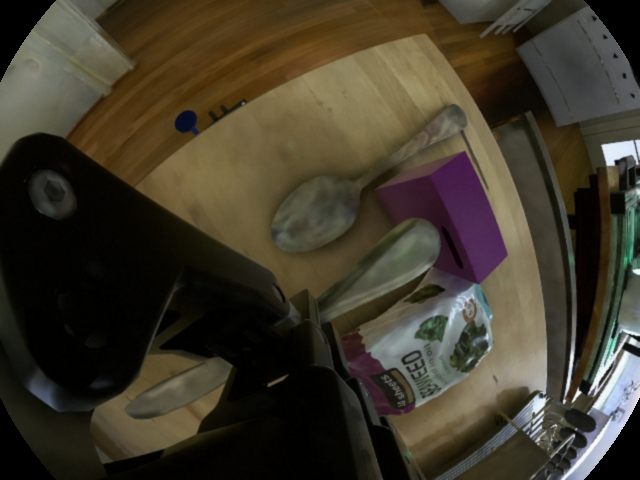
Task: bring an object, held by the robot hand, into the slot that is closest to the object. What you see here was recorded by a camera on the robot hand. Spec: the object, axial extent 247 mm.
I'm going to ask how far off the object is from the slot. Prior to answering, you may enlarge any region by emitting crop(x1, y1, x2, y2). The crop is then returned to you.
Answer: crop(300, 140, 500, 340)
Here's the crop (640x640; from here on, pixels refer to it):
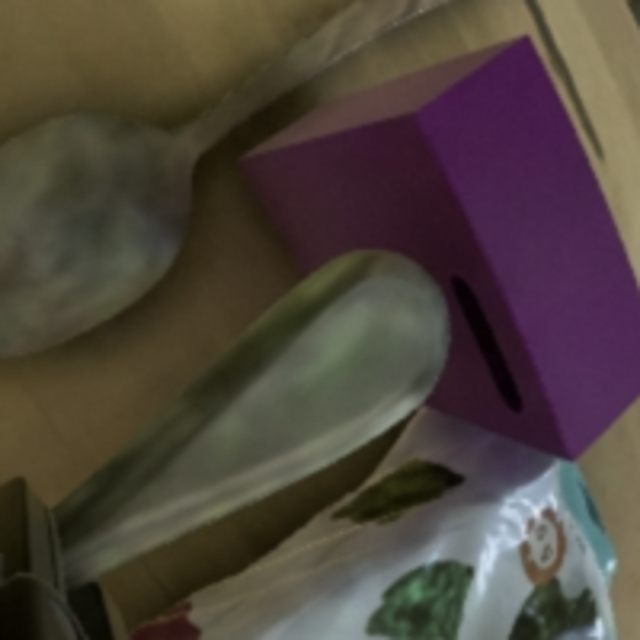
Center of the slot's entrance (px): [488, 346]
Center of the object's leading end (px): [438, 289]
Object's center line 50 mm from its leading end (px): [160, 490]
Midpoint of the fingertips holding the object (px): [15, 581]
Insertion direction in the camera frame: [0.83, -0.56, 0.04]
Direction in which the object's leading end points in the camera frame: [0.82, -0.57, -0.03]
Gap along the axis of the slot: 6.4 mm
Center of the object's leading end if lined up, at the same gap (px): [461, 369]
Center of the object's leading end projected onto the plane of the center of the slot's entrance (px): [467, 265]
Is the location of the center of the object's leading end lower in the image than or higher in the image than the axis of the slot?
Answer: Higher
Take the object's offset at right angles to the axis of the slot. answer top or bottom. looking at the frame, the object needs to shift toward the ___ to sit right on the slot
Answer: bottom
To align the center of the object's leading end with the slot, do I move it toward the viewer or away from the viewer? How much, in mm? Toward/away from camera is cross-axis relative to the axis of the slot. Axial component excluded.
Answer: Away, 11.1 mm
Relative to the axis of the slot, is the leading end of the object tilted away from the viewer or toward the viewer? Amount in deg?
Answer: Toward, 4°
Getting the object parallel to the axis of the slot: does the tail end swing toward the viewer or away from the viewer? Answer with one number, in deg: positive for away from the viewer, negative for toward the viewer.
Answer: -4
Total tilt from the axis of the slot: 4°
